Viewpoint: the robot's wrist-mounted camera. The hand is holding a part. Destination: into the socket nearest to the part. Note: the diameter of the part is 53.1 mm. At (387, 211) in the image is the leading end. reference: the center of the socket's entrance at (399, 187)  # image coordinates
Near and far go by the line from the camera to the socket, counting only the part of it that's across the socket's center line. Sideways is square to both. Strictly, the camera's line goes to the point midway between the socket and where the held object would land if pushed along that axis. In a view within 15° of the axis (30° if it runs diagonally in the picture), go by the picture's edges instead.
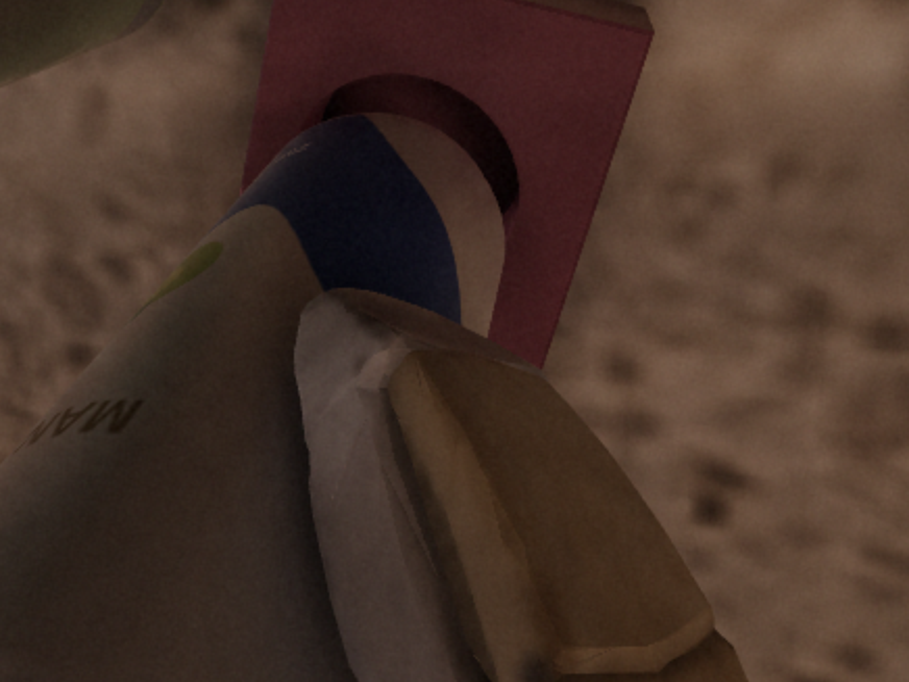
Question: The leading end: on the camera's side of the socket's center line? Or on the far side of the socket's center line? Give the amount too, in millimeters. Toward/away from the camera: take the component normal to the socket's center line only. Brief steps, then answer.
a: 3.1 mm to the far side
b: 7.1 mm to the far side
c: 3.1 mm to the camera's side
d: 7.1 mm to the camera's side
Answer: Leading end at (387, 211), socket at (399, 187)
Gap along the axis ≈ 21.3 mm
Pushed straight in, it lands at (406, 177)
Its miss has a component of 11.7 px towards the camera
Scale that way ≈ 3.74 px/mm
Offset = 11.7 / 3.74 = 3.1 mm
=> c
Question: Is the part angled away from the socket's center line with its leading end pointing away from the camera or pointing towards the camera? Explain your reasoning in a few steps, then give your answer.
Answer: Leading end at (387, 211)
50 mm back along its center line: (317, 347)
If it were straight, that would be at (323, 329)
The difference has a component of 19.0 px away from the camera
At about 5.01 px/mm, that's 19.0 / 5.01 = 3.8 mm
Its rear end leans asin(3.8 / 50) = 4° that way, so its leading end points towards the camera
=> Towards
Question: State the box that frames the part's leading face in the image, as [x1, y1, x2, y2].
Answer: [286, 111, 496, 305]
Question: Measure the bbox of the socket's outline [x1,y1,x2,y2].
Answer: [288, 73, 519, 292]
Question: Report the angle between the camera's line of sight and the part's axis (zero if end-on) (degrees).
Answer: 31 degrees
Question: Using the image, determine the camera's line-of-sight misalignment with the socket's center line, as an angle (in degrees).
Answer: 24 degrees
